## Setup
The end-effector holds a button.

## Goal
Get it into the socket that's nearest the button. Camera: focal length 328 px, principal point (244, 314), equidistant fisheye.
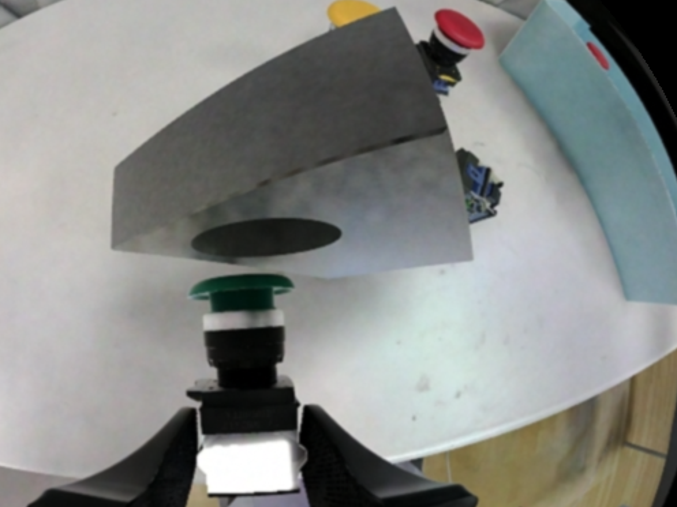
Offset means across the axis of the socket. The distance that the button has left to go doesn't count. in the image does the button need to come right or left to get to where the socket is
right
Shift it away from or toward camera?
Toward
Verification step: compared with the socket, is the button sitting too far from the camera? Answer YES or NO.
YES
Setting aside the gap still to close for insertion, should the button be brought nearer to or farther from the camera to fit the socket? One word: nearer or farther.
nearer
